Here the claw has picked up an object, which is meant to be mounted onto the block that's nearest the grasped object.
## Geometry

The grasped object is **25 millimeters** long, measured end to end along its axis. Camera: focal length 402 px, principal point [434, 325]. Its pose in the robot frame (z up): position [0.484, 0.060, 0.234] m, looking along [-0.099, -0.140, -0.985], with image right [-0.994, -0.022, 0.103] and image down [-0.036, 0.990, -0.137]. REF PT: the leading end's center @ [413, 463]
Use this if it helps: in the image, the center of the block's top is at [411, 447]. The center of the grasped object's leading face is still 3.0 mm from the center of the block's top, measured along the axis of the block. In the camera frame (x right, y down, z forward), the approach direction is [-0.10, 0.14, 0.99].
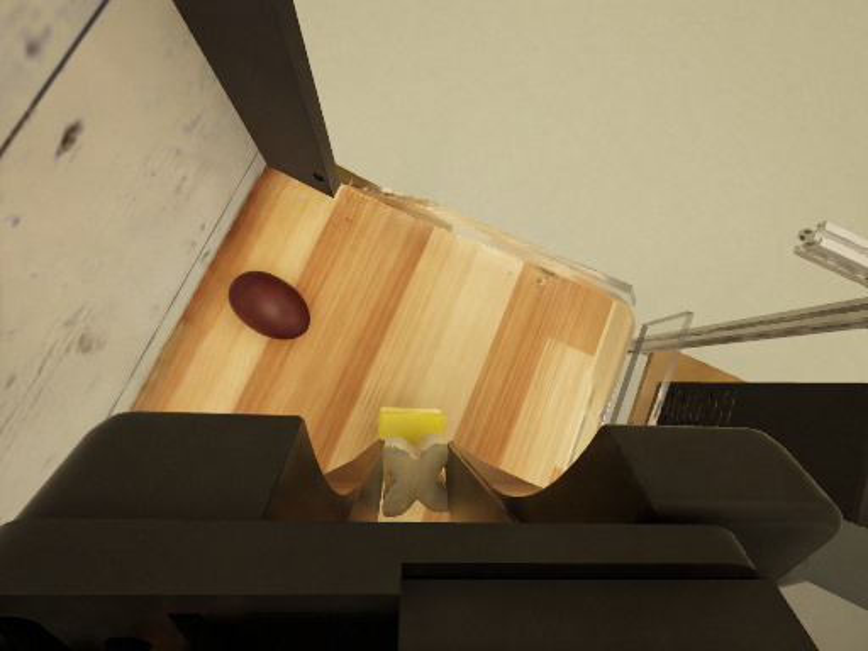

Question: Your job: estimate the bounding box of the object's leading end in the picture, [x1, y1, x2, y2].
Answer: [382, 431, 444, 496]

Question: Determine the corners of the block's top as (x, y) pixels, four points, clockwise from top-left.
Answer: [379, 411], [445, 413], [442, 484], [375, 483]

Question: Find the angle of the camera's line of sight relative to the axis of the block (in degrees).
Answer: 9°

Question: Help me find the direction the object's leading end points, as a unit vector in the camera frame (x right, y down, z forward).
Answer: [-0.09, 0.12, 0.99]

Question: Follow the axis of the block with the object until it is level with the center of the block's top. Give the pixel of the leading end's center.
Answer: [413, 462]

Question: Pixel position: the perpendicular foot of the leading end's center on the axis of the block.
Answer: [411, 449]

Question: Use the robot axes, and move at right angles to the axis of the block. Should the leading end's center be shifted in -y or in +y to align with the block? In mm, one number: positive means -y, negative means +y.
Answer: 5.9

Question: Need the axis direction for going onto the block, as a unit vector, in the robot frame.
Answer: [0.00, 0.00, -1.00]

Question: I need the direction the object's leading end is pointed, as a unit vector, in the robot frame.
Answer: [-0.01, -0.02, -1.00]

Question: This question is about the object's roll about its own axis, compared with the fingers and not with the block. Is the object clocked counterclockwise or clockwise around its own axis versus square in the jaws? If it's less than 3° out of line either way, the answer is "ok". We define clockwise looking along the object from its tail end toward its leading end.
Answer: Counterclockwise

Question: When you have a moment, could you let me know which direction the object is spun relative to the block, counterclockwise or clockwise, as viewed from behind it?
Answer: Counterclockwise

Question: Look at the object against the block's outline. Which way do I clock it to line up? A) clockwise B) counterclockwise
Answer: A

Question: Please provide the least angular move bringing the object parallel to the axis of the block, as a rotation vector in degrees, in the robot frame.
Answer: [1, -1, 0]

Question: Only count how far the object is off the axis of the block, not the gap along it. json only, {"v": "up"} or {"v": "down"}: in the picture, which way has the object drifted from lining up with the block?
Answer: {"v": "down"}

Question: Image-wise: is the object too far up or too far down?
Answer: Too far down
